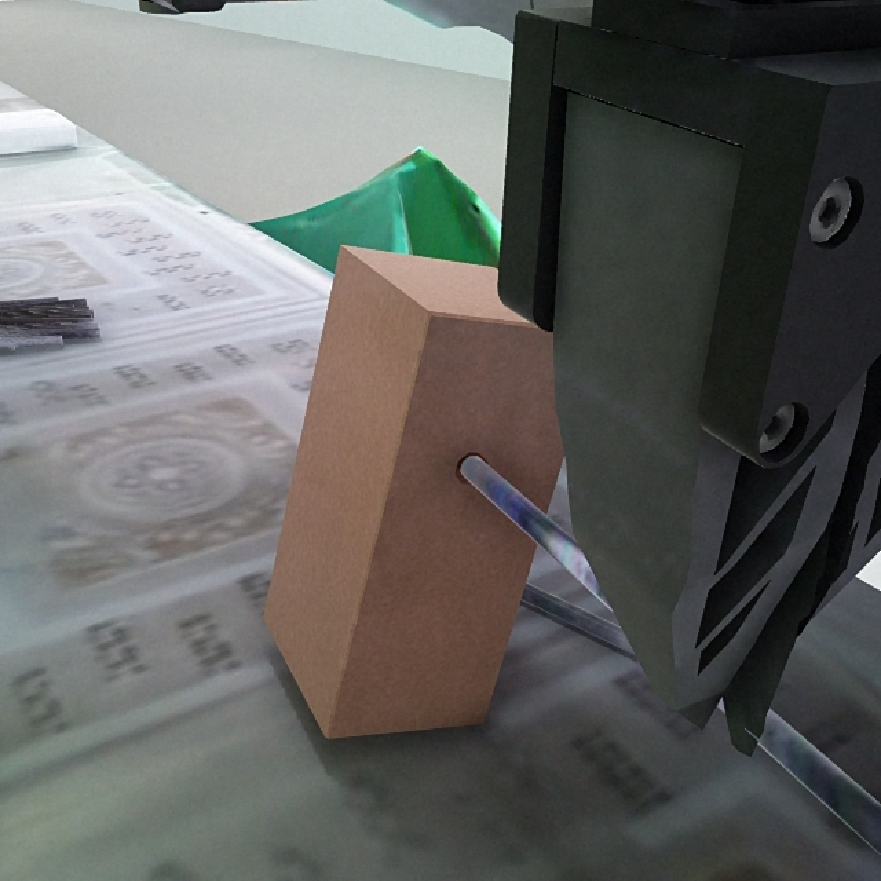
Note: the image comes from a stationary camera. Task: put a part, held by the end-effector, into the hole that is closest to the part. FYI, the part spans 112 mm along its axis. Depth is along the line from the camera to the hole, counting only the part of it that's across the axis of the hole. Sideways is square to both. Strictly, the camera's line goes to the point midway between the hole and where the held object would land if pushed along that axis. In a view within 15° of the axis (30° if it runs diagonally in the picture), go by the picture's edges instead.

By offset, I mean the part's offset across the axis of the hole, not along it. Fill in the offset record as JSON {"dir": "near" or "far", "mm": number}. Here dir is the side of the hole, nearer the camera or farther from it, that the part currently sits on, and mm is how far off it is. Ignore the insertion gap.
{"dir": "near", "mm": 2}
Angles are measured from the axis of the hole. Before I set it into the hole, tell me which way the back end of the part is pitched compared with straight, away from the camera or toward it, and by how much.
Away from the camera by 5°
